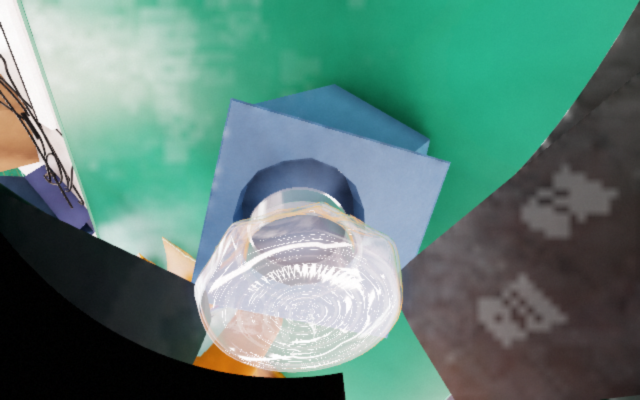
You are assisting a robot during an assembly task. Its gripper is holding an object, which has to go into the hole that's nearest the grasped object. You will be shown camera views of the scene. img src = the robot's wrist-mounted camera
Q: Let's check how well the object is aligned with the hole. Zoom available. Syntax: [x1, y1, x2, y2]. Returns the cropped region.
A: [130, 90, 440, 400]
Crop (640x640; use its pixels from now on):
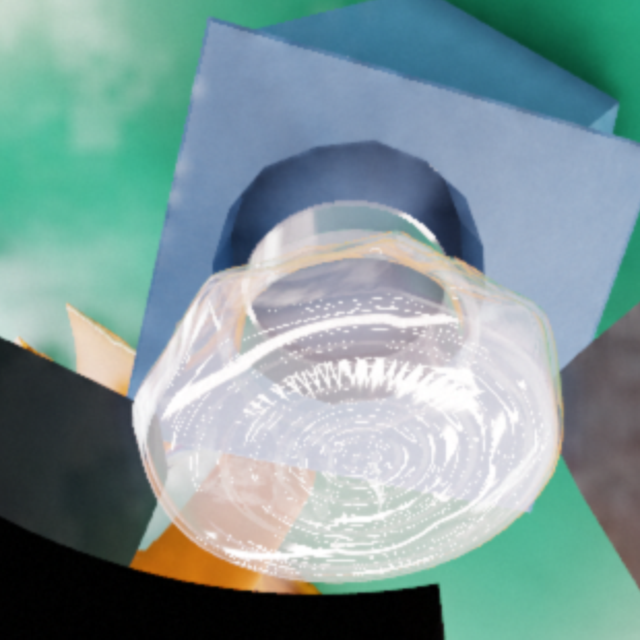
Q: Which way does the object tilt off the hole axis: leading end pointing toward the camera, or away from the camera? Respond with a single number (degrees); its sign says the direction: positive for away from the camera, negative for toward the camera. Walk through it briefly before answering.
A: If it were straight, the object would be seen about 19° from end-on
It's seen about 37° from end-on
Its back end leans 37 - 19 = 18° away from the camera, so its leading end points toward the camera
Answer: -18
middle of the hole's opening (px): x=351, y=278
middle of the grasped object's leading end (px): x=348, y=291
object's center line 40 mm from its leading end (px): x=359, y=453
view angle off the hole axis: 18°
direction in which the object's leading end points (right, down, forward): [-0.10, -0.51, 0.85]
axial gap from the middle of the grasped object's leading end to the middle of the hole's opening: 8.2 mm
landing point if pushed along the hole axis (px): x=347, y=279
